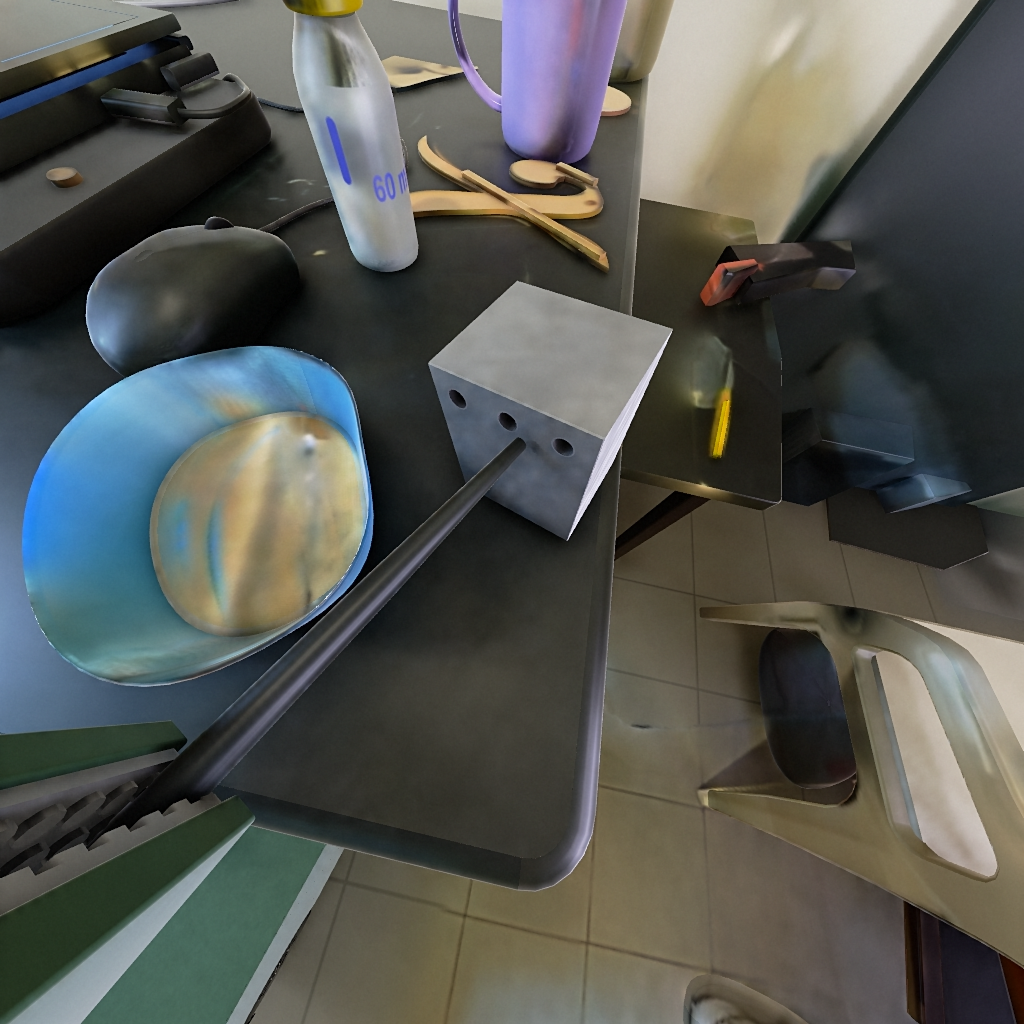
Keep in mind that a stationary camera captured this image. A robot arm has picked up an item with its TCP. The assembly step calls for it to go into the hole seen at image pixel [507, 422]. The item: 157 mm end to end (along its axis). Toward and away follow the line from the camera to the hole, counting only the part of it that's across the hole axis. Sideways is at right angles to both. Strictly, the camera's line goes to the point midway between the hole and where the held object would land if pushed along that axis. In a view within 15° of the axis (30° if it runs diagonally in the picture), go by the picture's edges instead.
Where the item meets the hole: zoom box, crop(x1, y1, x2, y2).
crop(440, 400, 580, 540)
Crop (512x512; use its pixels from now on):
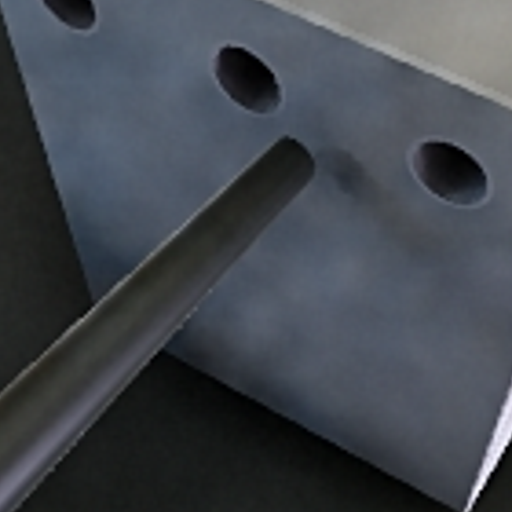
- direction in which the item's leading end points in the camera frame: [0.59, -0.68, 0.44]

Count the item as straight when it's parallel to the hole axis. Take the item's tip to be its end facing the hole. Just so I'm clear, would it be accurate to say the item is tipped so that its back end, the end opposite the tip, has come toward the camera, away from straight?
Yes

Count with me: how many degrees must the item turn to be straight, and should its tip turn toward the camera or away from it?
4 degrees, toward the camera.

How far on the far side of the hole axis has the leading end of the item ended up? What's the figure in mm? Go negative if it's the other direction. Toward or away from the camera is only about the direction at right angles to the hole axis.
0

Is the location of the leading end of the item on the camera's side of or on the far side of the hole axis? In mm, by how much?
0 mm

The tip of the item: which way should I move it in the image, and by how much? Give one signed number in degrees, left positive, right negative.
6°

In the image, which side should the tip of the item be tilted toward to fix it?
Left
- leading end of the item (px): (301, 152)

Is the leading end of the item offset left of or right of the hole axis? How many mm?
right, 6 mm

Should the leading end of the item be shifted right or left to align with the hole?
left
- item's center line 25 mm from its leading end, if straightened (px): (99, 415)
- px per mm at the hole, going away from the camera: 8.0
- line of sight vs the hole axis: 56°
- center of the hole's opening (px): (246, 80)
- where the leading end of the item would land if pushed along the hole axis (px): (311, 139)
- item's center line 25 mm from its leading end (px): (73, 383)
